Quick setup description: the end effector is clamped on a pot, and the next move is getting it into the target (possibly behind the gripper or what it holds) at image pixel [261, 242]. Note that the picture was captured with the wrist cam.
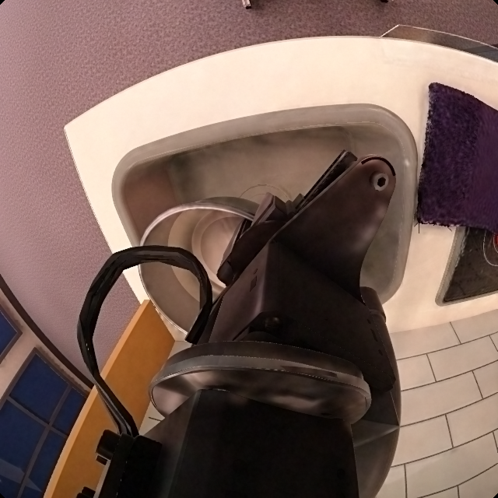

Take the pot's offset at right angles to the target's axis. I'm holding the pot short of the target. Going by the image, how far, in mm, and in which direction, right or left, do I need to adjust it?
15.6 mm, right
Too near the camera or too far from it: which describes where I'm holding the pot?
Too far from it.
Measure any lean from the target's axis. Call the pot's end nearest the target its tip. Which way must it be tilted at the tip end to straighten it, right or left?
left
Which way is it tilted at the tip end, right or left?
right
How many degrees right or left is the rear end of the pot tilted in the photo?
5° left.
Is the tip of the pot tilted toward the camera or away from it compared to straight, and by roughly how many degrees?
Away from the camera, 2°
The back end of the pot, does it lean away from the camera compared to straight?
No
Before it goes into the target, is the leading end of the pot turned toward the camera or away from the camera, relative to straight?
away
